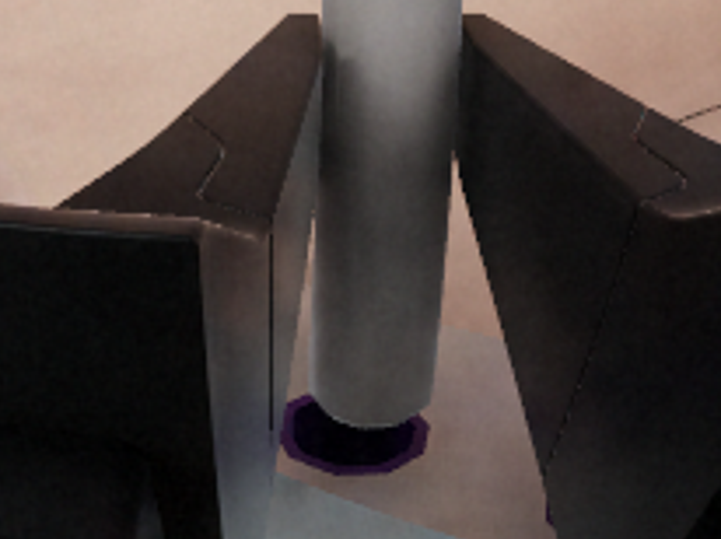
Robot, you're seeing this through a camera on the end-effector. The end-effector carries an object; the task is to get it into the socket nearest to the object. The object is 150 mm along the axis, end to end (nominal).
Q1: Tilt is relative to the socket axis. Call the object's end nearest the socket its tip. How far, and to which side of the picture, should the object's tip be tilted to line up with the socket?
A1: 2° to the left
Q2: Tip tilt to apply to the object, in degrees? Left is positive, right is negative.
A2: +2°
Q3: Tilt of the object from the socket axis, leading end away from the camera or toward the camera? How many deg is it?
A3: Toward, 1°
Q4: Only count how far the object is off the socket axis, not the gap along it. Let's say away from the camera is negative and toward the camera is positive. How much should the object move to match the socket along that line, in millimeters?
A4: -2.2 mm
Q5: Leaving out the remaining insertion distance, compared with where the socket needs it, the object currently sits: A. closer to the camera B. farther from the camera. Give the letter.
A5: A
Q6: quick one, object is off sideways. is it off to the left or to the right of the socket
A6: to the right
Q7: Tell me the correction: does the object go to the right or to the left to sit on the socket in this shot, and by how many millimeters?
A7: To the left, 2.2 millimeters
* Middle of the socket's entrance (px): (351, 428)
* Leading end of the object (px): (370, 403)
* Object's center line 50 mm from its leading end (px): (391, 46)
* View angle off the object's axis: 56°
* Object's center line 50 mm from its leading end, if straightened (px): (402, 48)
